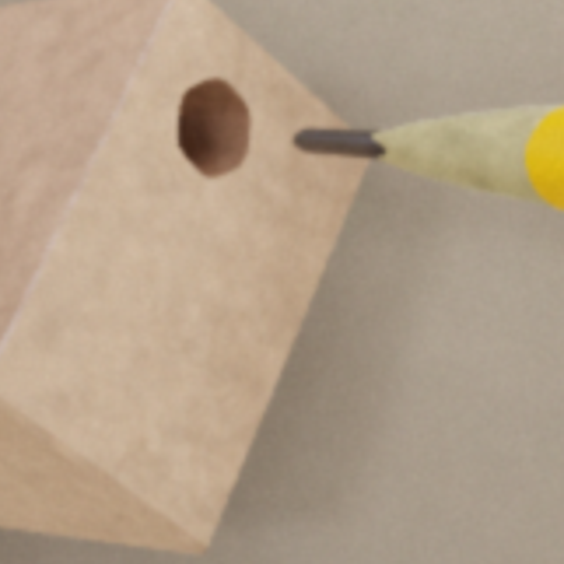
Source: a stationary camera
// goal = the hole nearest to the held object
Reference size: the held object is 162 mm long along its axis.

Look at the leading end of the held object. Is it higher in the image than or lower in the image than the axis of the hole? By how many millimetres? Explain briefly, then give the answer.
Leading end at (296, 139), hole at (214, 127)
Gap along the axis ≈ 8.5 mm
Pushed straight in, it lands at (223, 145)
Its miss has a component of 18.2 px toward the bottom of the picture
Scale that way ≈ 12.31 px/mm
Offset = 18.2 / 12.31 = 1.5 mm
Final answer: lower, 1.5 mm
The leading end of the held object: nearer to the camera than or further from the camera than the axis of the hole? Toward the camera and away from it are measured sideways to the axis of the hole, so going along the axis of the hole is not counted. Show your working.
Leading end at (296, 139), hole at (214, 127)
Gap along the axis ≈ 8.5 mm
Pushed straight in, it lands at (223, 145)
Its miss has a component of 7.8 px further from the camera
Scale that way ≈ 9.14 px/mm
Offset = 7.8 / 9.14 = 0.9 mm
Final answer: further
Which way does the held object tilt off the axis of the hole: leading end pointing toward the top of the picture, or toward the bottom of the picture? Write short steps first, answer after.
Leading end at (296, 139)
20 mm back along its center line: (495, 152)
If it were straight, that would be at (488, 125)
The difference has a component of 27.9 px toward the bottom of the picture
At about 13.99 px/mm, that's 27.9 / 13.99 = 2.0 mm
Its back end leans asin(2.0 / 20) = 6° that way, so its leading end points toward the top of the picture
Final answer: up
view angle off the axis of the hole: 42°
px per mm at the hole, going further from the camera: 9.2
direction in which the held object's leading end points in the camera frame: [-0.68, 0.02, 0.73]
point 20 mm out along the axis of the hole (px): (392, 112)
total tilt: 6°
